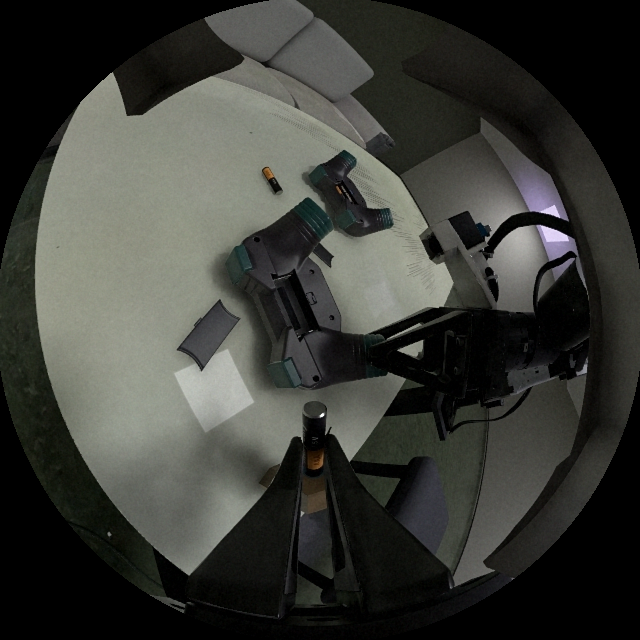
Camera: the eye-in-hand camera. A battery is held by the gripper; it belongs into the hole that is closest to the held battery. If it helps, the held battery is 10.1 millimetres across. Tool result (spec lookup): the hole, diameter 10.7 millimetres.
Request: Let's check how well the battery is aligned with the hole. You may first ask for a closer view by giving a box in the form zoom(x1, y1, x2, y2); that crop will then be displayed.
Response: zoom(260, 420, 360, 520)
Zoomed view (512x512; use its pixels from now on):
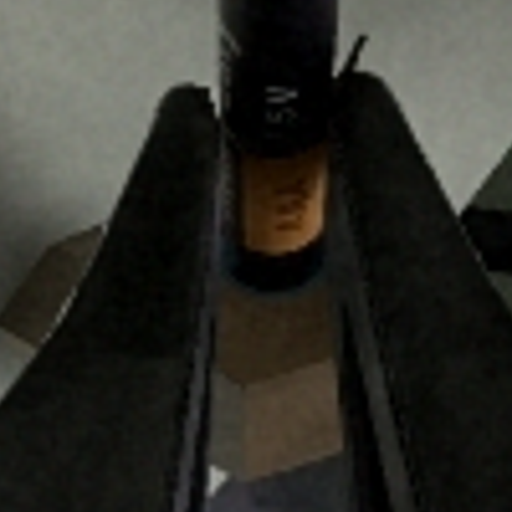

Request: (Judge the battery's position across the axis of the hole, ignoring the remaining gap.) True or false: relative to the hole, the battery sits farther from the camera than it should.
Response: True

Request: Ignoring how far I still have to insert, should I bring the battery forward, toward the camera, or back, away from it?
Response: I should bring it forward.

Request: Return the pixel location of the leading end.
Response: (272, 230)

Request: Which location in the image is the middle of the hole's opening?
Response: (272, 249)

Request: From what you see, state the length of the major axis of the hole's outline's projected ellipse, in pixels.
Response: 105 px

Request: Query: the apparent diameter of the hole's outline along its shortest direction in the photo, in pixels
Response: 83 px

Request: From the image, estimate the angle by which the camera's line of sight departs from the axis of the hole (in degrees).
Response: 30 degrees

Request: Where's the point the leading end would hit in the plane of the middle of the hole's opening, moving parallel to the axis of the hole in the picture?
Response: (272, 236)

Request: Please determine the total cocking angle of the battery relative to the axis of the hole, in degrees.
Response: 1 degree
